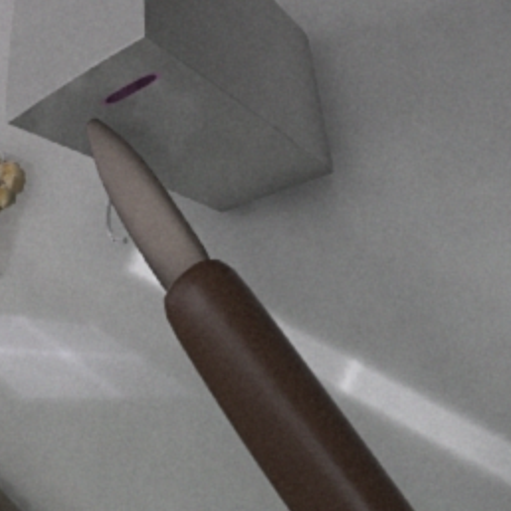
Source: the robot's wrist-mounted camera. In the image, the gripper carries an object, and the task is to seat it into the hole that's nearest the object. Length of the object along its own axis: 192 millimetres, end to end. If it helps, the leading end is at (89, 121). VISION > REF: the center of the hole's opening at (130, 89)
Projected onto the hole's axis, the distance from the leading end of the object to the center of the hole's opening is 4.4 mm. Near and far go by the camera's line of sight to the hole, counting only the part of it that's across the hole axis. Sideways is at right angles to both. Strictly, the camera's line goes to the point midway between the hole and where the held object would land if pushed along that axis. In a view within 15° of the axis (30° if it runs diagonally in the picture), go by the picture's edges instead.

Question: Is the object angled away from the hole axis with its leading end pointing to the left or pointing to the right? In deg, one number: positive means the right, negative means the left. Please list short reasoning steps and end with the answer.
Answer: Leading end at (89, 121)
50 mm back along its center line: (210, 310)
If it were straight, that would be at (107, 353)
The difference has a component of 107.5 px to the right
At about 5.27 px/mm, that's 107.5 / 5.27 = 20.4 mm
Its rear end leans asin(20.4 / 50) = 24° that way, so its leading end points to the left
Answer: -24
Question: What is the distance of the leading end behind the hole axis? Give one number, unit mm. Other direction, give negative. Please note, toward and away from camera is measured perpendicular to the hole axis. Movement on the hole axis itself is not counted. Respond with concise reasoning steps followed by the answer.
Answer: Leading end at (89, 121), hole at (130, 89)
Gap along the axis ≈ 4.4 mm
Pushed straight in, it lands at (89, 104)
Its miss has a component of 11.5 px away from the viewer
Scale that way ≈ 2.54 px/mm
Offset = 11.5 / 2.54 = 4.5 mm
Answer: 4.5
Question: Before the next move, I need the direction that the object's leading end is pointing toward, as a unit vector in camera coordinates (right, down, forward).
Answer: [-0.58, -0.81, 0.04]
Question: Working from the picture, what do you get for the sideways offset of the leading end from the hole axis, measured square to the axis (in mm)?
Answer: 9.9
